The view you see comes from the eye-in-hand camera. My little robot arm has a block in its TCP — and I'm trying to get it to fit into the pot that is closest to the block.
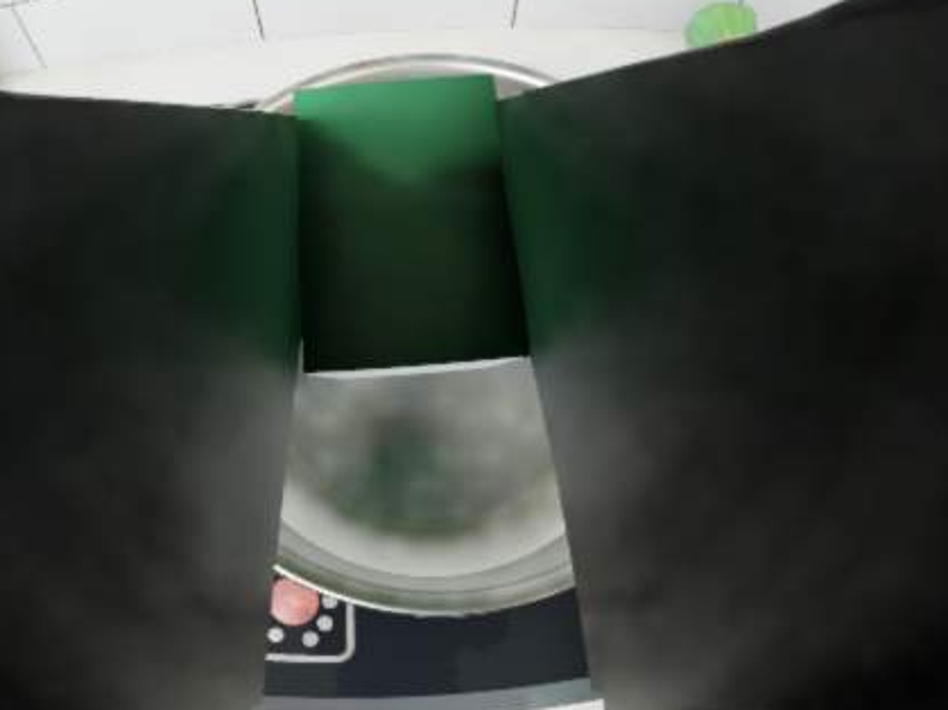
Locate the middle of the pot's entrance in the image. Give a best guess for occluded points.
(443, 279)

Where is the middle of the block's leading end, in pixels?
(406, 273)

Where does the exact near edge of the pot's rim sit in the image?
(413, 599)

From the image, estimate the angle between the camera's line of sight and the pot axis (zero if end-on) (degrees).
25.9°

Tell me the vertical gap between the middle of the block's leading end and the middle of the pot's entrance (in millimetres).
5.3 mm

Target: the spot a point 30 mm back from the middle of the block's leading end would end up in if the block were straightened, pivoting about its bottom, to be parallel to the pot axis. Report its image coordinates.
(407, 177)

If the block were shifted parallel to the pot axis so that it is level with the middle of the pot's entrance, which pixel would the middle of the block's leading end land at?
(405, 286)

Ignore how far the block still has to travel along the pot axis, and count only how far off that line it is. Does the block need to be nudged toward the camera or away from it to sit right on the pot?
Away from it

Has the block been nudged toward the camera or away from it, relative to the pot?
Toward it

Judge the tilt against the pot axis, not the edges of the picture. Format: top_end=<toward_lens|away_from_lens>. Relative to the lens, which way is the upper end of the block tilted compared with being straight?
top_end=toward_lens

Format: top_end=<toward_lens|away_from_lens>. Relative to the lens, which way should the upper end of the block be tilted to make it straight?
top_end=away_from_lens
